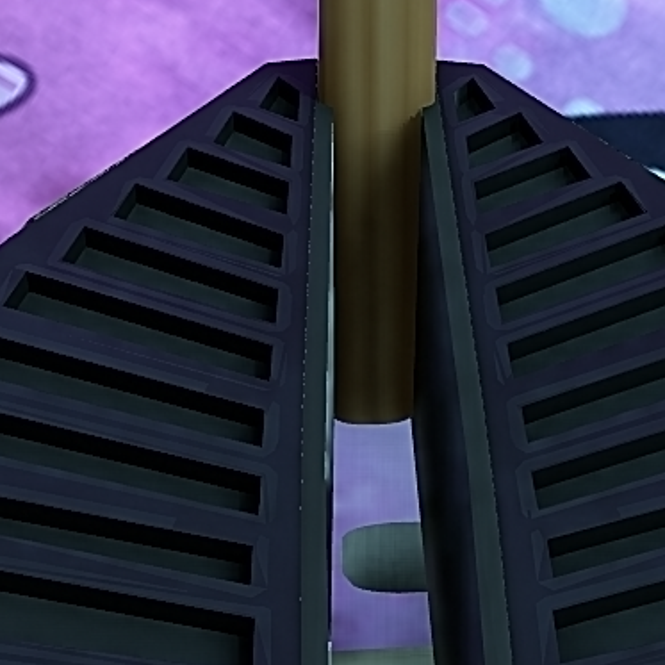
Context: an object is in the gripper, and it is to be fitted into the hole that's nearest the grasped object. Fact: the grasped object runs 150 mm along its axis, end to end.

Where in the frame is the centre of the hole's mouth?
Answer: (411, 556)
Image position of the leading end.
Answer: (372, 410)
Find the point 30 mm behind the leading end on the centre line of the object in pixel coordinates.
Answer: (377, 31)
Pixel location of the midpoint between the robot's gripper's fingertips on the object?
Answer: (373, 244)
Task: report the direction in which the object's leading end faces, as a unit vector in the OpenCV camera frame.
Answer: [-0.05, 0.86, 0.51]
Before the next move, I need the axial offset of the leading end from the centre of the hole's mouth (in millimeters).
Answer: 12.6 mm
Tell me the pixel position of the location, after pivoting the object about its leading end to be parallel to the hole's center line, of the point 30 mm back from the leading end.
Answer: (374, 11)
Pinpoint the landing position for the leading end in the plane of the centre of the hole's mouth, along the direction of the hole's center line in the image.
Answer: (371, 552)
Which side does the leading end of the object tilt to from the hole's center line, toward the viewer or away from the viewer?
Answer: Away
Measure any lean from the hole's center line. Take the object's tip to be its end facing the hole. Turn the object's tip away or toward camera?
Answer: toward
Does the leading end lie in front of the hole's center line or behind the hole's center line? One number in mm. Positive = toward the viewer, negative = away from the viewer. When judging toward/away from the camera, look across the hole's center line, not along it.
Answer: -0.4
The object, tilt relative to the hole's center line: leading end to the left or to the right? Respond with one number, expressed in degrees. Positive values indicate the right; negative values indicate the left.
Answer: 0
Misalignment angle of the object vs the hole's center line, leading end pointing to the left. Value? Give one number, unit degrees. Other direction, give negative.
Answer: 0
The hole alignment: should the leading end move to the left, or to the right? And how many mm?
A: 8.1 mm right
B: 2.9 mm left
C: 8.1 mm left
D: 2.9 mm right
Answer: D
